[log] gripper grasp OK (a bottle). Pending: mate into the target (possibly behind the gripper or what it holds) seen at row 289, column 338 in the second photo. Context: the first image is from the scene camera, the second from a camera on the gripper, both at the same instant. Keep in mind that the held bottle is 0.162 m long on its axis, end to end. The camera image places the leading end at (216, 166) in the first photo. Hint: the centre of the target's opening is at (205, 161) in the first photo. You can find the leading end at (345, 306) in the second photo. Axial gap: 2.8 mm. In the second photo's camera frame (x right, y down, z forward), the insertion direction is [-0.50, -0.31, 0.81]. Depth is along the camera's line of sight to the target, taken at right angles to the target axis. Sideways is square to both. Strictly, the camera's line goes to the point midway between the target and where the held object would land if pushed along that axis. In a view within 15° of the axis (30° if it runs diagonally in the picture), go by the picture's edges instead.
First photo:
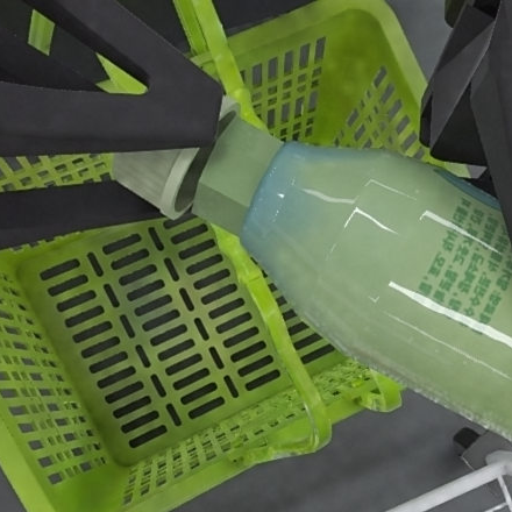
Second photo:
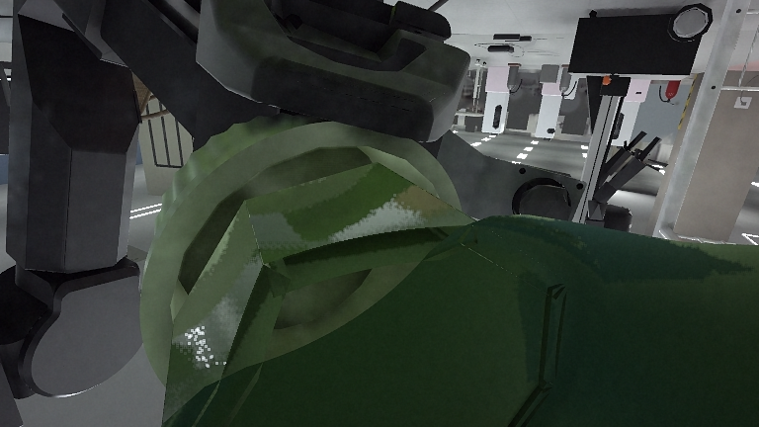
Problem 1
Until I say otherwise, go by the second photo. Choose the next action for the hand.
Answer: Tilt the bottle's back end 5° right, pivoting on its leading end. Then guide it straight in.
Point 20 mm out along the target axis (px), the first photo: (277, 209)
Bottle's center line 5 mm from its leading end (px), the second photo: (366, 342)
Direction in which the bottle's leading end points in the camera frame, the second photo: [-0.42, -0.36, 0.83]
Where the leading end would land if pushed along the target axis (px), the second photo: (333, 291)
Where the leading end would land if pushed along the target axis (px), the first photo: (206, 160)
